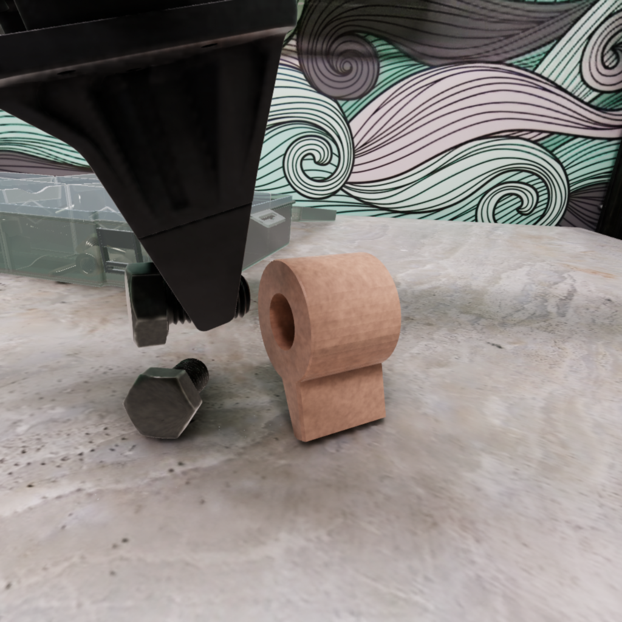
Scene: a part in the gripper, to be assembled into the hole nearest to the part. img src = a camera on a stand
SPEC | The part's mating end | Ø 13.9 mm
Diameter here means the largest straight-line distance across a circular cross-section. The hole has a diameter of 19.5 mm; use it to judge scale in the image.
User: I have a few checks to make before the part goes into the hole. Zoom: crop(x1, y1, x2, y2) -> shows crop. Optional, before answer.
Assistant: crop(60, 110, 340, 390)
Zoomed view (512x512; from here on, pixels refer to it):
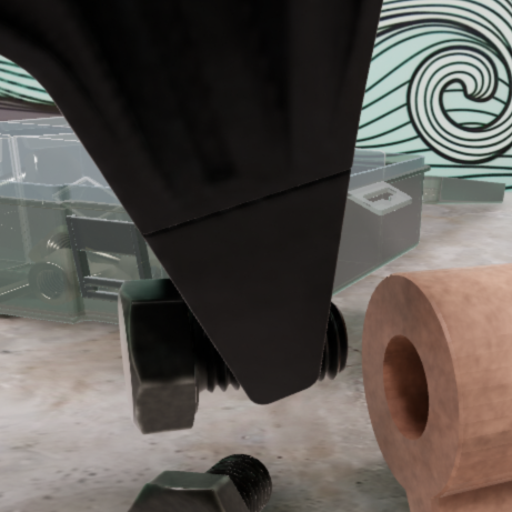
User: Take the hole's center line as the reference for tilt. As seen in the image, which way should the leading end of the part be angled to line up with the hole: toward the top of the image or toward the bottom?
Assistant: top
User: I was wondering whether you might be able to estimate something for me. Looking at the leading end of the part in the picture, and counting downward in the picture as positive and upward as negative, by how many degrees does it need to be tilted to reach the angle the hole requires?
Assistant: -2°
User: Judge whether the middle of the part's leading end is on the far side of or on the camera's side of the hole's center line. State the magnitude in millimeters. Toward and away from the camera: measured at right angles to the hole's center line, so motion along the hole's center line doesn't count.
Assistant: camera's side, 2.2 mm
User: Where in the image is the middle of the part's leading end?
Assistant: (337, 339)
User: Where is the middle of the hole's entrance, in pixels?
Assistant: (404, 387)
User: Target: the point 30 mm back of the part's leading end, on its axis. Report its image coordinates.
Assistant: (152, 355)
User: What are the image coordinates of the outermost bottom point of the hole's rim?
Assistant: (412, 440)
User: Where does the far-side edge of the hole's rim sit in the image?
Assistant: (384, 388)
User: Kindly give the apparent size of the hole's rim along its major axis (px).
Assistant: 107 px
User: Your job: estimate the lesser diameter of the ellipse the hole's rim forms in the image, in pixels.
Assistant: 43 px
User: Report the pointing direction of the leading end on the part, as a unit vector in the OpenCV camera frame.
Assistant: [0.90, -0.10, 0.43]
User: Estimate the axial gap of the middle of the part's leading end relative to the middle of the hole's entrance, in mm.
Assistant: 12.2 mm
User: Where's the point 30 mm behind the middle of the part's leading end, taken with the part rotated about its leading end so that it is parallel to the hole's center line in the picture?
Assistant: (154, 361)
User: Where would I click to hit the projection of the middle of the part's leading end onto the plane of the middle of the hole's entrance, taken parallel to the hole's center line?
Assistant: (401, 331)
